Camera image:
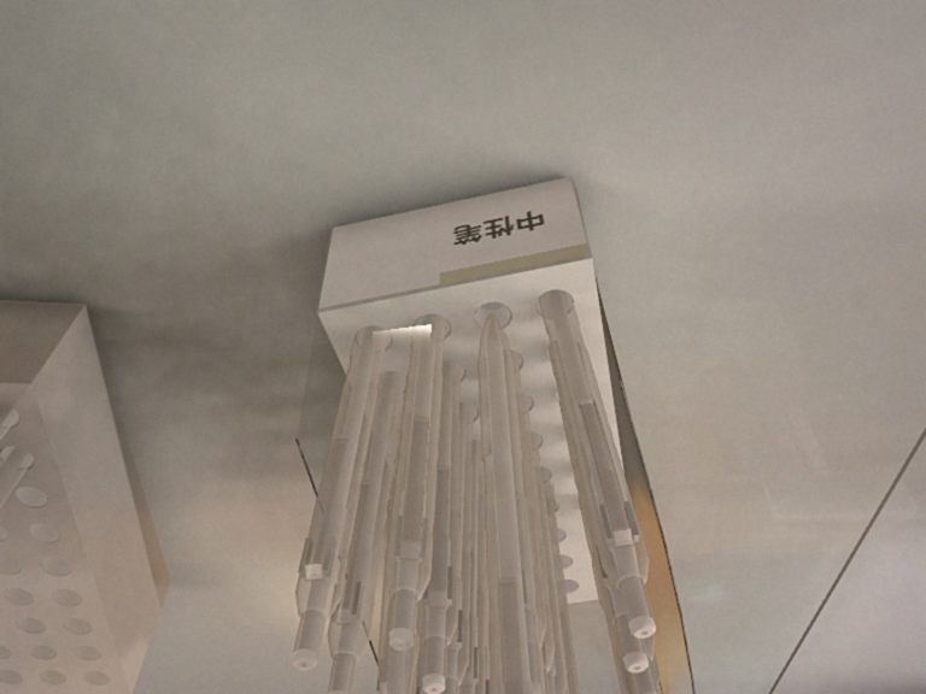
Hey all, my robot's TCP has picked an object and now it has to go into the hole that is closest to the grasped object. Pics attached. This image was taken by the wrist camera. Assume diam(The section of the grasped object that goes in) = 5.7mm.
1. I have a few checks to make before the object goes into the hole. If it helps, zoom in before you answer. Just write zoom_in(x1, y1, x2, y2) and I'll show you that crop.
zoom_in(430, 260, 560, 390)
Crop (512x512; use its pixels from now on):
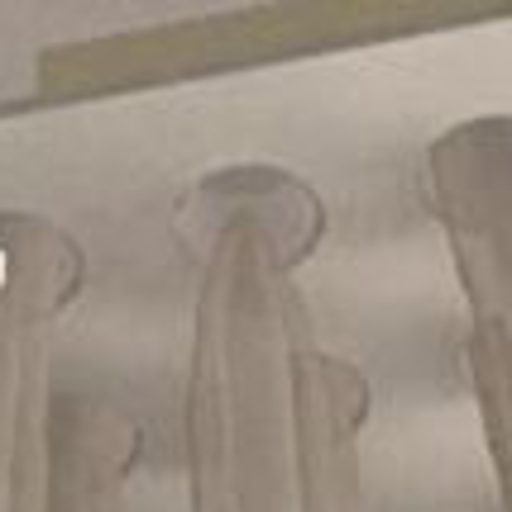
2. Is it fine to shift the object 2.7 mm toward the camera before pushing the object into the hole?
No. That move goes the wrong way. Move the object 2.7 mm away from the camera. Then guide it straight in.
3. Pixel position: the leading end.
(243, 206)
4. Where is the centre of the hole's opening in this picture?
(248, 223)
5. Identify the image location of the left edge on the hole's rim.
(178, 228)
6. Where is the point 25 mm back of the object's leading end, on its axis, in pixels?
(261, 463)
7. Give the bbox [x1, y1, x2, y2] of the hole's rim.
[179, 169, 317, 275]
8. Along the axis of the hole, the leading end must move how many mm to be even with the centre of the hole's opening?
1.4 mm
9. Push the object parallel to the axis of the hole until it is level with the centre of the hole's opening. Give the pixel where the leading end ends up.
(242, 193)
